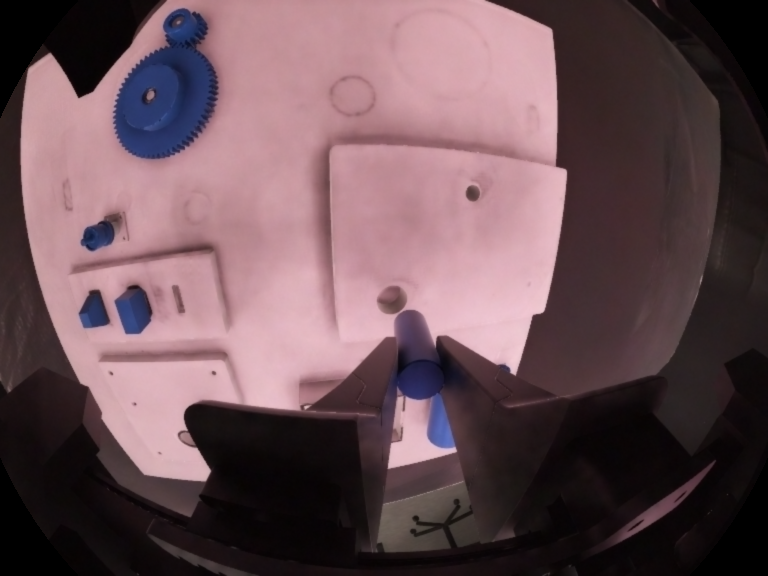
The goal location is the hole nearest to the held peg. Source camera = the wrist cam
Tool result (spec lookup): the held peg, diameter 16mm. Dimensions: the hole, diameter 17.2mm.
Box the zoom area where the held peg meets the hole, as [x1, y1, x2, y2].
[340, 290, 490, 440]
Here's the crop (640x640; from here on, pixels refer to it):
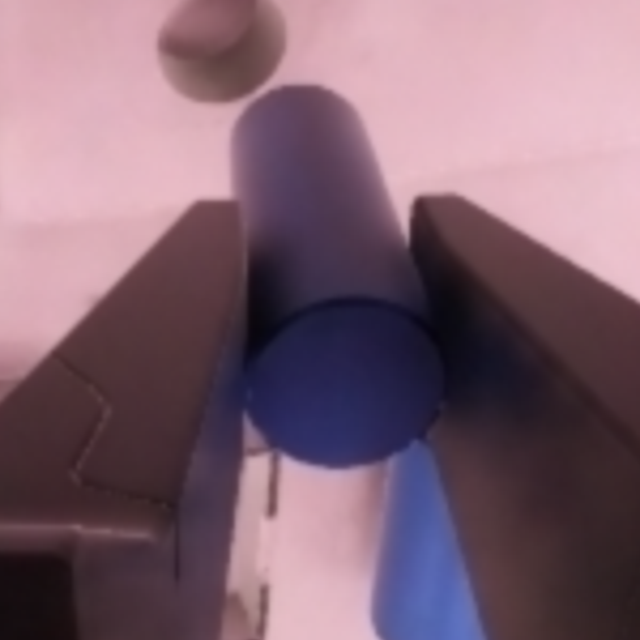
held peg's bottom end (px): [299, 149]
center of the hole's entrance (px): [223, 44]
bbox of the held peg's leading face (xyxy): [228, 82, 369, 213]
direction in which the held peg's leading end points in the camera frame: [0.01, -0.25, 0.97]
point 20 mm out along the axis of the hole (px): [268, 116]
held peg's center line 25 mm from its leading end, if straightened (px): [379, 273]
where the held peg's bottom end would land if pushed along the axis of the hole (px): [240, 58]

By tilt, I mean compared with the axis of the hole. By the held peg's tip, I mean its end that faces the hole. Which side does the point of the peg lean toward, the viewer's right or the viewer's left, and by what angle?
The viewer's right, 14°

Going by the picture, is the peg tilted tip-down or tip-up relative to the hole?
tip-down

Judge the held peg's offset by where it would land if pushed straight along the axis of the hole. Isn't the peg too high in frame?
No

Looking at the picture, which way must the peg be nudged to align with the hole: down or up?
Up
